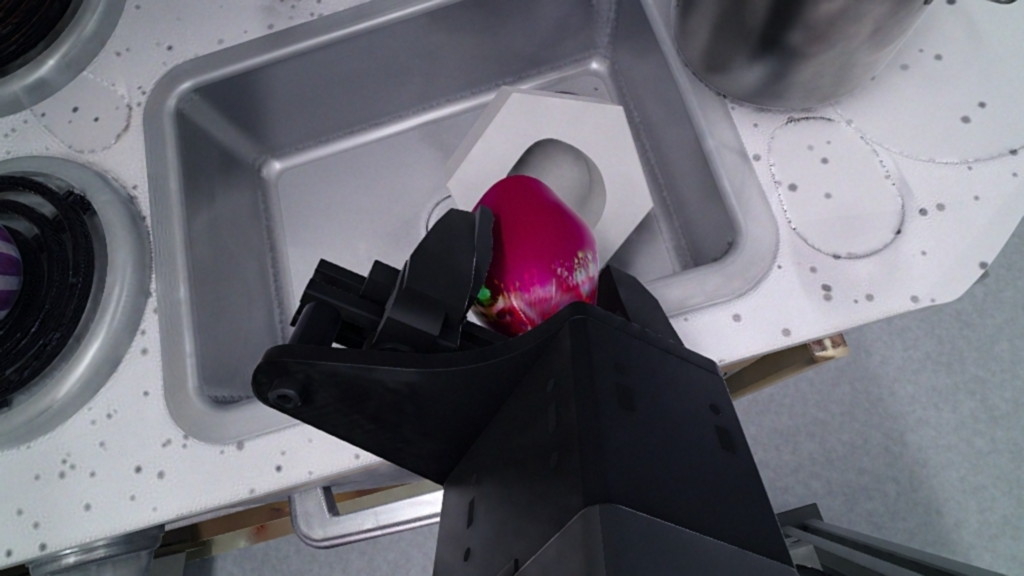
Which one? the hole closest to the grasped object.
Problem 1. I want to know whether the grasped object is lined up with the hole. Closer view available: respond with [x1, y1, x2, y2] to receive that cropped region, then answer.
[250, 40, 660, 450]
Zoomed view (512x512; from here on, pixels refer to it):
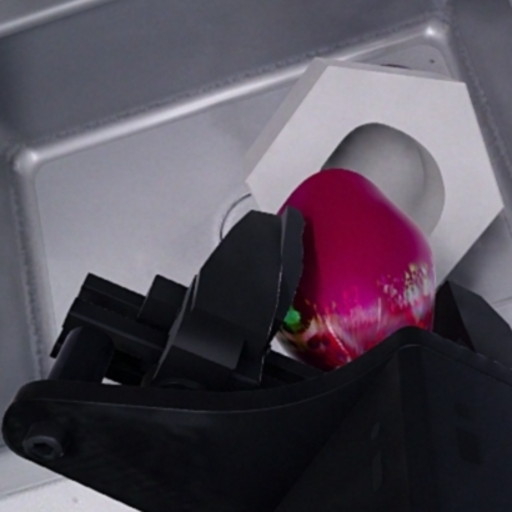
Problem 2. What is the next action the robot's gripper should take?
Swing the grasped object's back end 8 deg to the right and 10 deg toward the top of the picture, pivoting on its leading end. Move the grasped object 20.7 mm to the right and 1.7 mm toward the bottom of the picture. Then guide it straight in.
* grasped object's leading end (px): [345, 254]
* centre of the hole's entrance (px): [379, 195]
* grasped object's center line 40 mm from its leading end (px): [349, 354]
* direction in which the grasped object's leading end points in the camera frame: [0.00, -0.54, 0.84]
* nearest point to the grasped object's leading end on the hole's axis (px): [429, 256]
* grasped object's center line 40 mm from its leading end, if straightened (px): [379, 322]
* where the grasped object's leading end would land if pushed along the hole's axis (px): [314, 192]
